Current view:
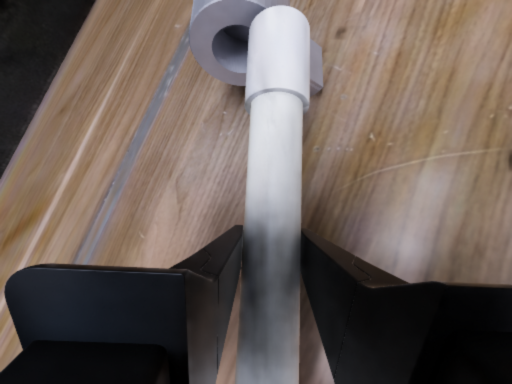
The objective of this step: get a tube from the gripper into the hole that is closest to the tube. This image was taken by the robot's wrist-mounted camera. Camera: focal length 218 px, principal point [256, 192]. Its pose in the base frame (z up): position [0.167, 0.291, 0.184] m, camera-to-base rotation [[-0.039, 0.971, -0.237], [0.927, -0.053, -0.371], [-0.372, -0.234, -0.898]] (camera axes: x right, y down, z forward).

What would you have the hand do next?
Swing the tube's tail end 4° nearer to the camera, pivoting on its leading end. Shift the tube 23 mm to the left and 16 mm further from the camera. Then guide it straight in.

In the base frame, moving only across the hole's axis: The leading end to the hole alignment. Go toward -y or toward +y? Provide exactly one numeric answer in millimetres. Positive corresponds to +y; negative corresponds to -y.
-27

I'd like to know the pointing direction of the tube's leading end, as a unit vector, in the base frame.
[-1.00, 0.04, 0.06]

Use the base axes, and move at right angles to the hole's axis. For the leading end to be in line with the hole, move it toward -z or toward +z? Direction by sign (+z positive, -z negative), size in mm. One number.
-5

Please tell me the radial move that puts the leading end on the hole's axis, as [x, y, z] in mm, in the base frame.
[0.0, -27.2, -5.4]

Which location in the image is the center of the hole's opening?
[239, 51]

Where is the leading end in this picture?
[279, 35]

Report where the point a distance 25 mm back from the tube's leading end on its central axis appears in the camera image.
[277, 75]

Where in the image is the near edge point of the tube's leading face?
[283, 5]

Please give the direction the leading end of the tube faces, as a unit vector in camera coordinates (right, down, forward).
[0.05, -0.98, 0.17]

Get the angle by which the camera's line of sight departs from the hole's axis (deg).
44

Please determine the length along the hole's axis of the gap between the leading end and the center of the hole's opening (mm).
4

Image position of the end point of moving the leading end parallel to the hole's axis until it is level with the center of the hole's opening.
[279, 30]

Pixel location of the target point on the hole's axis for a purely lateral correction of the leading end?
[239, 56]
